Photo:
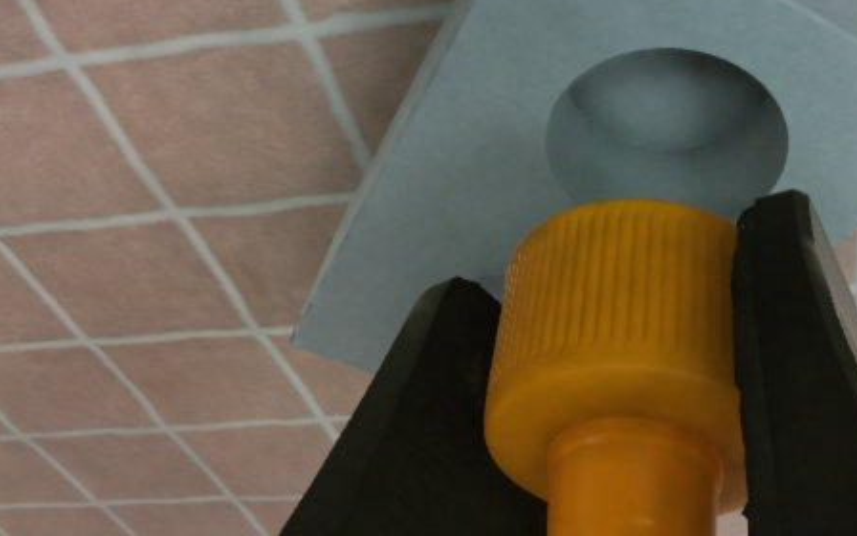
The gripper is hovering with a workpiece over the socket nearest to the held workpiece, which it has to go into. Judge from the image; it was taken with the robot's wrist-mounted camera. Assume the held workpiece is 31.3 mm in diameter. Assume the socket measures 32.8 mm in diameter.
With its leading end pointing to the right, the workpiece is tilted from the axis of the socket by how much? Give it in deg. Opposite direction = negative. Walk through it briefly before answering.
Leading end at (643, 293)
20 mm back along its center line: (631, 459)
If it were straight, that would be at (636, 456)
The difference has a component of 4.4 px to the left
At about 10.54 px/mm, that's 4.4 / 10.54 = 0.4 mm
Its tail end leans asin(0.4 / 20) = 1° that way, so its leading end points to the right
So: 1
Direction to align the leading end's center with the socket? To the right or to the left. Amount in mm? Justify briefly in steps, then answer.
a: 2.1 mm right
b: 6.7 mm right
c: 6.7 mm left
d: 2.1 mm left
Leading end at (643, 293), socket at (665, 150)
Gap along the axis ≈ 24.9 mm
Pushed straight in, it lands at (649, 151)
Its miss has a component of 15.7 px to the left
Scale that way ≈ 7.4 px/mm
Offset = 15.7 / 7.4 = 2.1 mm
So: a
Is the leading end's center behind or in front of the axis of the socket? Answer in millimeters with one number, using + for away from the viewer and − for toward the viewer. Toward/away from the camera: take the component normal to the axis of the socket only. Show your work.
Leading end at (643, 293), socket at (665, 150)
Gap along the axis ≈ 24.9 mm
Pushed straight in, it lands at (649, 151)
Its miss has a component of 1.8 px away from the viewer
Scale that way ≈ 5.67 px/mm
Offset = 1.8 / 5.67 = 0.3 mm
So: 0.3
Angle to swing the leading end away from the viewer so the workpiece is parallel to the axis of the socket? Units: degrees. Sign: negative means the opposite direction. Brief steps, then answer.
Leading end at (643, 293)
20 mm back along its center line: (631, 459)
If it were straight, that would be at (636, 456)
The difference has a component of 3.5 px away from the viewer
At about 5.59 px/mm, that's 3.5 / 5.59 = 0.6 mm
Its tail end leans asin(0.6 / 20) = 2° that way, so its leading end points toward the viewer
So: 2
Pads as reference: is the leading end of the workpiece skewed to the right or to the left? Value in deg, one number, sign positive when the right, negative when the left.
0
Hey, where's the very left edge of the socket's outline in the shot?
(545, 146)
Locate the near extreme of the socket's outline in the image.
(669, 47)
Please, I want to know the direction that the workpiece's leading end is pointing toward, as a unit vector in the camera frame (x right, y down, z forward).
[0.09, -0.67, 0.74]
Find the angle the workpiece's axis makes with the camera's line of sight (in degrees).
51°
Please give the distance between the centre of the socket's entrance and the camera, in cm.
11.4 cm
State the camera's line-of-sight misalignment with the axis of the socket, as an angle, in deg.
40°
